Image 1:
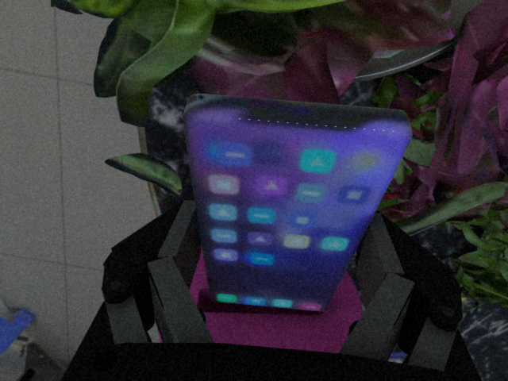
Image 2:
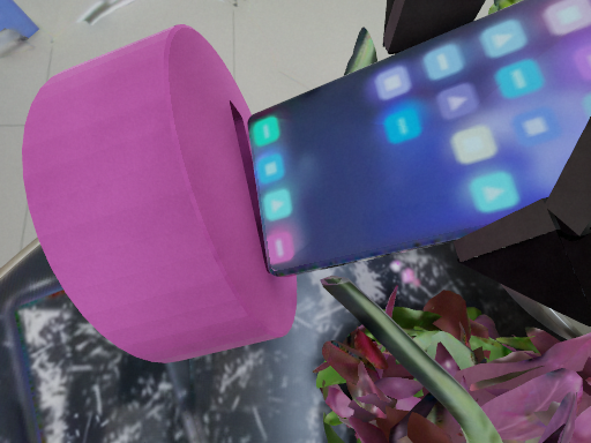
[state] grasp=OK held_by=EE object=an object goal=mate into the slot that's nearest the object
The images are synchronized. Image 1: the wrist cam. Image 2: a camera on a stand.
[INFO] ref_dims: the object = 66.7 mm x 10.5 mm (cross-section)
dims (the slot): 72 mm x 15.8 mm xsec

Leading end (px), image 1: (268, 298)
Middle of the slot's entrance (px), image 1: (259, 301)
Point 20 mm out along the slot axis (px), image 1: (259, 280)
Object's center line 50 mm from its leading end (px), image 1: (274, 256)
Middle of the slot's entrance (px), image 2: (253, 185)
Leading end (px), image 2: (261, 194)
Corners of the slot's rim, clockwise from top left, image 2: (228, 97), (242, 117), (278, 274), (266, 273)
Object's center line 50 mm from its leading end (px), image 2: (388, 154)
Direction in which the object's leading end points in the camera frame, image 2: [-0.91, 0.25, 0.34]
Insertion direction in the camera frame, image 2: [-0.95, 0.27, 0.15]
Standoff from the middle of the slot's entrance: 2.6 mm
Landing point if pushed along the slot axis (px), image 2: (255, 196)
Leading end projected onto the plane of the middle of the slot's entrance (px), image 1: (267, 301)

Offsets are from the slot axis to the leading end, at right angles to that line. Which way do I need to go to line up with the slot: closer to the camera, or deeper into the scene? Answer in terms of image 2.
Deeper into the scene.

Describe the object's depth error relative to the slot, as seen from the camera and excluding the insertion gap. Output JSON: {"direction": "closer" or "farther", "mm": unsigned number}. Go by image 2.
{"direction": "closer", "mm": 1.6}

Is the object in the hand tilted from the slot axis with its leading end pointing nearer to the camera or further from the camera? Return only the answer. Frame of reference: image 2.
Further

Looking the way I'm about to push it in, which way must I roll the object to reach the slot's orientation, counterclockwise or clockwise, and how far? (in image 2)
Counterclockwise, 2.3°.

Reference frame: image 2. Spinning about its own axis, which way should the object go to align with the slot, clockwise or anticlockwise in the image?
It should go anticlockwise.

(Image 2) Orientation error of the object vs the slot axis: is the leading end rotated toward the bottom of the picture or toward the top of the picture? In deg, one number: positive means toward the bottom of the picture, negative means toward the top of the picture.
0.9
